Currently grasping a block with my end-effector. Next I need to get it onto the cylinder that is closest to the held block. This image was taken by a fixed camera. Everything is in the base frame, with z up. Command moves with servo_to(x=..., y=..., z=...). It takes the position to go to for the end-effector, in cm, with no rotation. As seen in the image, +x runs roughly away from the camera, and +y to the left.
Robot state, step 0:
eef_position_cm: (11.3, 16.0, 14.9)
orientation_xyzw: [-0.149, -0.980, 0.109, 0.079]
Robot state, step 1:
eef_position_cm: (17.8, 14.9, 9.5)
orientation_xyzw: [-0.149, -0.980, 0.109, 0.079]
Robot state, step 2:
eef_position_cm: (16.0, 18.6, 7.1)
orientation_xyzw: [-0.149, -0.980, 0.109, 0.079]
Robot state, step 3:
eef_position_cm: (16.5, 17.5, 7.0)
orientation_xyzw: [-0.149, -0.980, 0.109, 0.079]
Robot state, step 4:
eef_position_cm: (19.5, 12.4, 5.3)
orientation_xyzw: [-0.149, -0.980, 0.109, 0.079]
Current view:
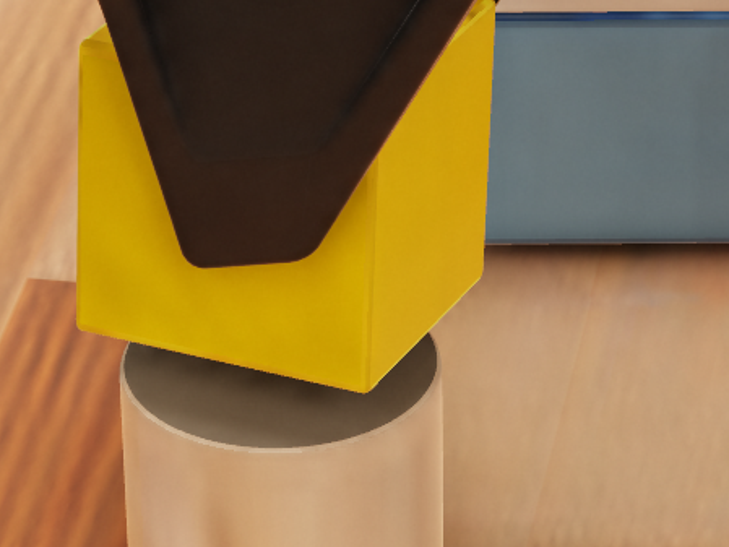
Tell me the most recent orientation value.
[-0.149, -0.980, 0.109, 0.079]

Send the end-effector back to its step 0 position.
servo_to(x=11.3, y=16.0, z=14.9)

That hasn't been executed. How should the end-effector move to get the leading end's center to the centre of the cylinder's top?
servo_to(x=19.5, y=12.4, z=4.6)
